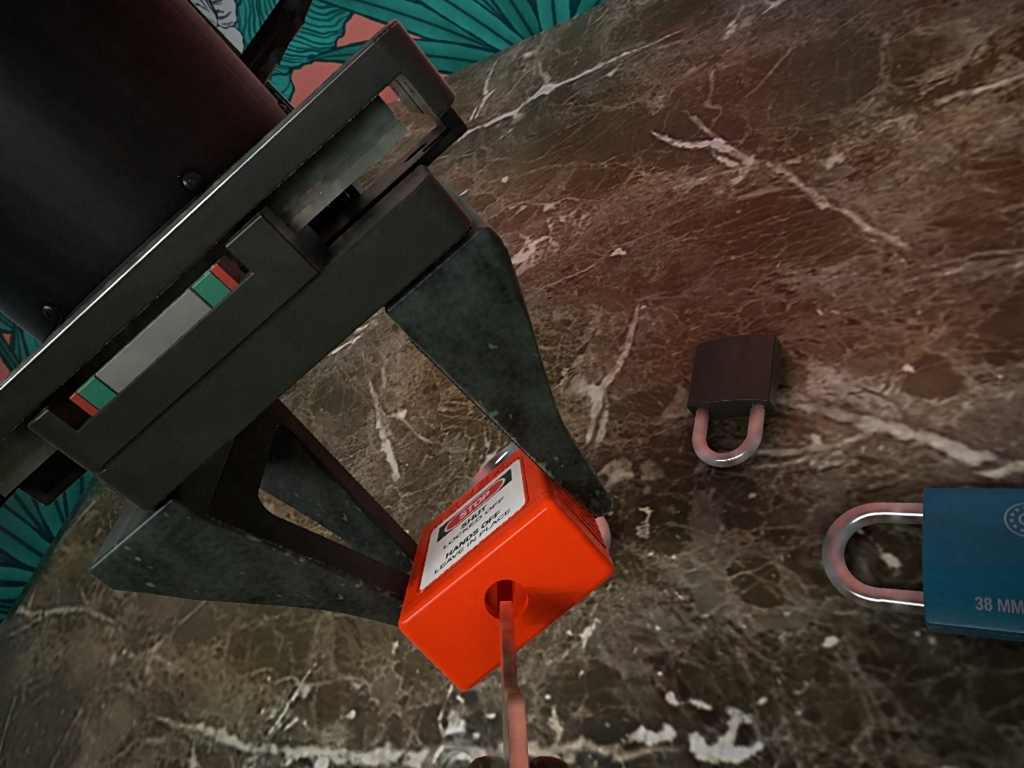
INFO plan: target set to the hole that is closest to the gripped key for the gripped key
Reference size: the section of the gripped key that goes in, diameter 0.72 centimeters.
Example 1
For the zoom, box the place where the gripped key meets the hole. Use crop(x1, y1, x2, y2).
crop(410, 570, 580, 740)
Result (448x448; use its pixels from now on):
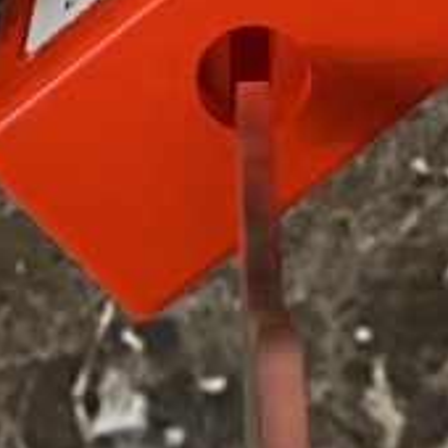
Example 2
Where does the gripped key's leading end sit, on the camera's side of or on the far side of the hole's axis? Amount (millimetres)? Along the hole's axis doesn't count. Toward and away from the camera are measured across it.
0 mm
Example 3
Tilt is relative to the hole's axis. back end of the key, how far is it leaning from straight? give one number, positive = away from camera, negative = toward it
+2°
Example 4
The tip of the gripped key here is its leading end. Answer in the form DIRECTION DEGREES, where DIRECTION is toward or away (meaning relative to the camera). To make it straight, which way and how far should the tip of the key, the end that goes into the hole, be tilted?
away 2
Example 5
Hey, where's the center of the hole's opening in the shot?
(253, 79)
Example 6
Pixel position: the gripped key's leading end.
(251, 106)
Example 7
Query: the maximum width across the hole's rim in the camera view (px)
117 px
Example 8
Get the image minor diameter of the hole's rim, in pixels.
108 px
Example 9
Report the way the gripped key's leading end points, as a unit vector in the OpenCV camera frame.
[-0.04, -0.22, 0.97]
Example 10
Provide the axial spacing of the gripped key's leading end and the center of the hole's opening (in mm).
4 mm
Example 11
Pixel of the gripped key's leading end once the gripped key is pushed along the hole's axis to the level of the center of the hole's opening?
(250, 75)
